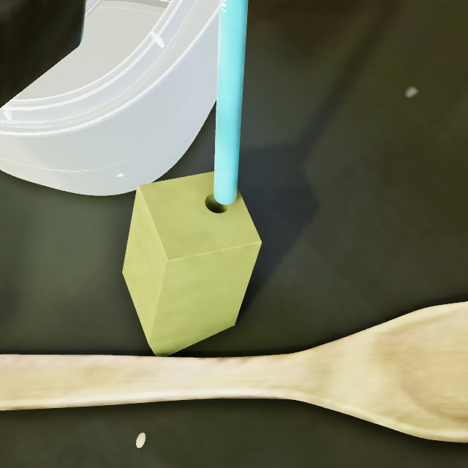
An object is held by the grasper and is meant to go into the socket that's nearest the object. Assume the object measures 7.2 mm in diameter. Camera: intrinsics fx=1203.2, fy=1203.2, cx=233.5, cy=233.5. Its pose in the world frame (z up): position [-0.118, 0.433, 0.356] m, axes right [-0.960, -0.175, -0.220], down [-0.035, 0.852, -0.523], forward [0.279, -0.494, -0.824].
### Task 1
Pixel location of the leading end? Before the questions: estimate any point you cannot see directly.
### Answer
(225, 196)

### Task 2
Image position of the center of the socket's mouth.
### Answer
(217, 203)

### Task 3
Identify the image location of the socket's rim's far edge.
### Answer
(219, 193)

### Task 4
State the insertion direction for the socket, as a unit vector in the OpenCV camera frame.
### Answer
[-0.17, 0.58, 0.80]

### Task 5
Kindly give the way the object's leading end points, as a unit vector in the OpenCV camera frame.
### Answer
[-0.03, 0.52, 0.85]

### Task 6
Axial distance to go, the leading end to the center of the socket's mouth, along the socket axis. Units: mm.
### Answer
2.2 mm

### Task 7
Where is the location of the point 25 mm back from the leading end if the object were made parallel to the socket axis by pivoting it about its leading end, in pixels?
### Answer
(238, 146)

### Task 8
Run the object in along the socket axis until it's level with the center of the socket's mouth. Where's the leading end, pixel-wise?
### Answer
(223, 200)

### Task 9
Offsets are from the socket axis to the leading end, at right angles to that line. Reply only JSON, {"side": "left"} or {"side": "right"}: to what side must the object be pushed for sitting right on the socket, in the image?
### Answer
{"side": "left"}

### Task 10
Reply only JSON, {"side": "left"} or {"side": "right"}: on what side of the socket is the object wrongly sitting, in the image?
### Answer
{"side": "right"}

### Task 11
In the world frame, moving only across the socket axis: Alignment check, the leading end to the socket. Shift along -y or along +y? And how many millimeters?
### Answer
1.5 mm +y

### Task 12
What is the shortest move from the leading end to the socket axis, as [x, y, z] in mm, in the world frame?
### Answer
[1.7, 1.5, 0.9]

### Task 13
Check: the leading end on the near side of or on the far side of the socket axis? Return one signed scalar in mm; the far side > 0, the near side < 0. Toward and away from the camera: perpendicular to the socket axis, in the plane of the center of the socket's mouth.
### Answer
1.6

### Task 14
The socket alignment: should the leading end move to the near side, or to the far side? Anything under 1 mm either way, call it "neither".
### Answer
near side

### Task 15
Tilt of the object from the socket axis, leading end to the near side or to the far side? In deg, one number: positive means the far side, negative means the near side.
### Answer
6

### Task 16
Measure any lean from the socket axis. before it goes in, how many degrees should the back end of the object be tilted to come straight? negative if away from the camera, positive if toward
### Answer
-6°

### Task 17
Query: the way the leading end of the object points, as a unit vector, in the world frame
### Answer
[0.25, 0.03, -0.97]
